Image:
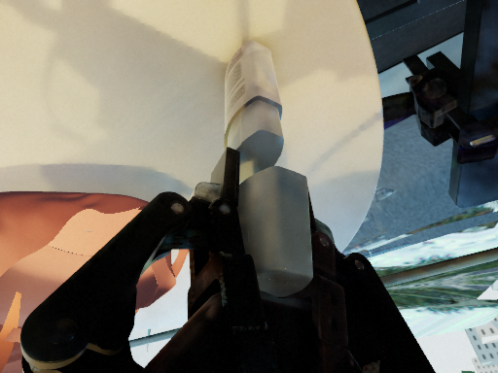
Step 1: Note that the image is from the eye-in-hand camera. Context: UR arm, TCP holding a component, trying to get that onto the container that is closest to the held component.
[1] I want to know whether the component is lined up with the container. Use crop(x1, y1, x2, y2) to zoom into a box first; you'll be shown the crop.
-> crop(160, 80, 410, 330)
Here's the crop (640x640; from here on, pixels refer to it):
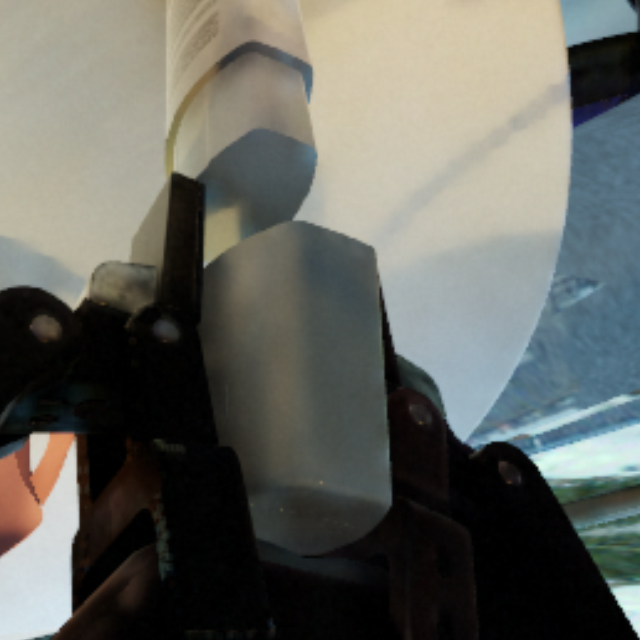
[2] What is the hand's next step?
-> Tilt the component's back end 6 deg right and 7 deg towards the camera, pivoting on its leading end. Move the component 4.3 mm left and 2.8 mm away from the camera. Then push it straight on.
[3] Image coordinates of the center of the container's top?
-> [240, 204]
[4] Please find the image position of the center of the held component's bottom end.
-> [270, 295]
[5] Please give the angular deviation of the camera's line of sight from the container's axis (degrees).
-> 44 deg
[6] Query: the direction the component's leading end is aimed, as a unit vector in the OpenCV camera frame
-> [0.05, -0.83, 0.56]
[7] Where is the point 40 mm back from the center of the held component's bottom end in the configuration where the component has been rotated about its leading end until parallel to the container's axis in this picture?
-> [290, 500]
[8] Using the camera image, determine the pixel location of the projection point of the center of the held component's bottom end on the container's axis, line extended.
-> [248, 306]
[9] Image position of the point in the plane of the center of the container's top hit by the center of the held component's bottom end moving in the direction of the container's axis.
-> [260, 193]
